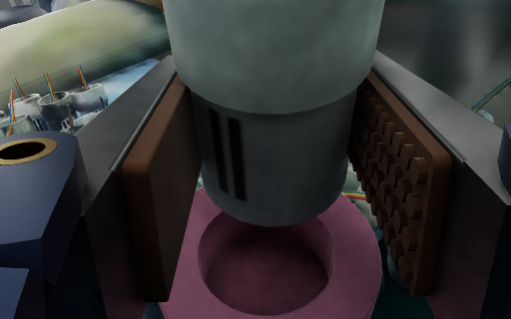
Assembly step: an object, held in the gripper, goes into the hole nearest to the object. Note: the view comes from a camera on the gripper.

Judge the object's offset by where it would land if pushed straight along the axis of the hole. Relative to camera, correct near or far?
Near
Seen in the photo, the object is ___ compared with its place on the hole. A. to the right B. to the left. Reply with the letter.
A
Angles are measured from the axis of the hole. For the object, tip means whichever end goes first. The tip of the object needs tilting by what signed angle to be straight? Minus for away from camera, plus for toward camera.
+1.7°
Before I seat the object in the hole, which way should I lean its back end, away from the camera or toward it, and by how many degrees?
Away from the camera, by 1.7 degrees.
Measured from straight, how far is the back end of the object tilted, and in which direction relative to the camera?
1.7°, toward the camera
